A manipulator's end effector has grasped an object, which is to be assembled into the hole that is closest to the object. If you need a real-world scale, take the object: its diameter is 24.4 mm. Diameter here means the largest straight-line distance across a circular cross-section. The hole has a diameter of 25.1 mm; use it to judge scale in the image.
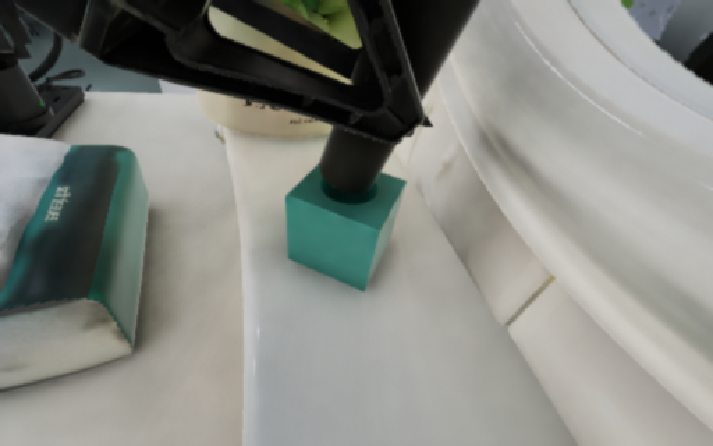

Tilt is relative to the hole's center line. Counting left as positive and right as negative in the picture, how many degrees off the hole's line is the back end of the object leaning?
-15°

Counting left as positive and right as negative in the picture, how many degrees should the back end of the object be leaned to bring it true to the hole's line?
15°

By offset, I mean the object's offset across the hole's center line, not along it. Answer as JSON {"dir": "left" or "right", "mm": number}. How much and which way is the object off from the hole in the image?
{"dir": "left", "mm": 2}

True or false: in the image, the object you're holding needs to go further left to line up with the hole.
False

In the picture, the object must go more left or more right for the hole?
More right

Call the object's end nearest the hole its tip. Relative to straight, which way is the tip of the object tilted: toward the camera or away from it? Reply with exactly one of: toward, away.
away

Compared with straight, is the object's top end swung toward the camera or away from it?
The top end is swung toward the camera.

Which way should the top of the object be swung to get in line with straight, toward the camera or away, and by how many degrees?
Away from the camera, 5°
